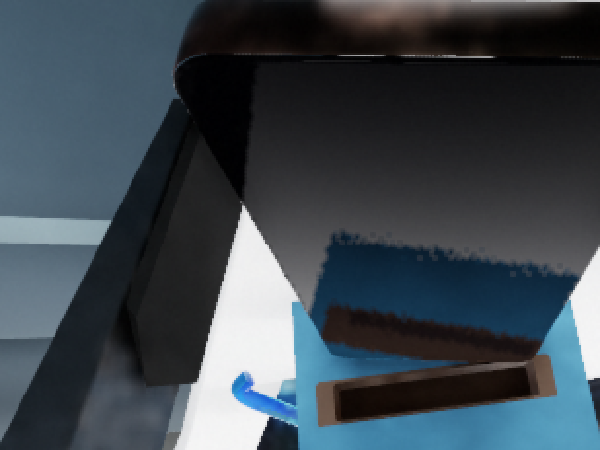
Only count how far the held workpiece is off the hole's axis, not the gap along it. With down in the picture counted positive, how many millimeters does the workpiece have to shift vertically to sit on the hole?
15.2 mm

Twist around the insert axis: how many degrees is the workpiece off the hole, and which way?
8.8°, clockwise

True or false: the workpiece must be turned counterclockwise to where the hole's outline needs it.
True

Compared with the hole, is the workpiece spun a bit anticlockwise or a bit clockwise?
clockwise

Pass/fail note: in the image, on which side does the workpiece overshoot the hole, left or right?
Left

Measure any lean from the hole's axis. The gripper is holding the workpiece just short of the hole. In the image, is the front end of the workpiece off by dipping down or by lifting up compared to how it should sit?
down
